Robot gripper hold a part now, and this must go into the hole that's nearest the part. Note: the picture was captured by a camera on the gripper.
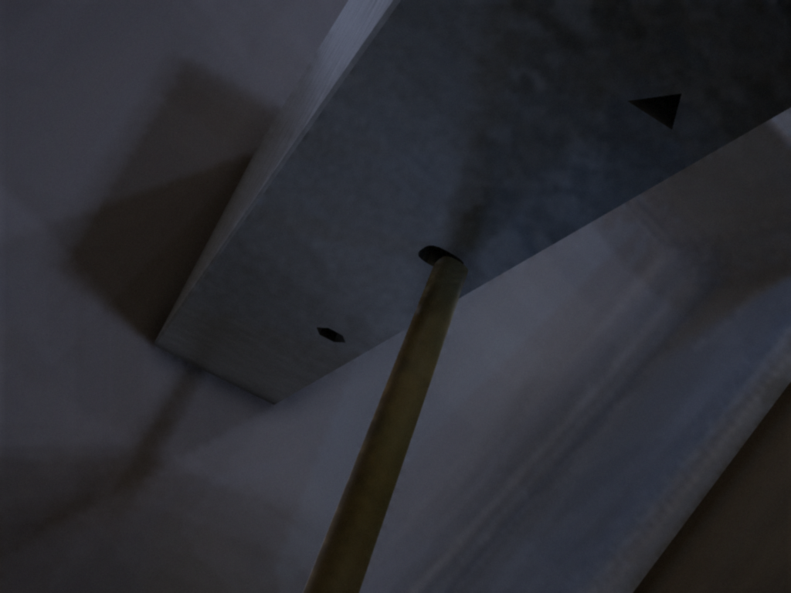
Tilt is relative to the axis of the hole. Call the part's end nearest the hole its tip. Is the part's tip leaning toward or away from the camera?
It's leaning away from the camera.
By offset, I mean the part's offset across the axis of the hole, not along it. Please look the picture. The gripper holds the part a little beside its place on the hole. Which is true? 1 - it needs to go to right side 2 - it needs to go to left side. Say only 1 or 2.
2
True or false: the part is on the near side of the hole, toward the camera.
True
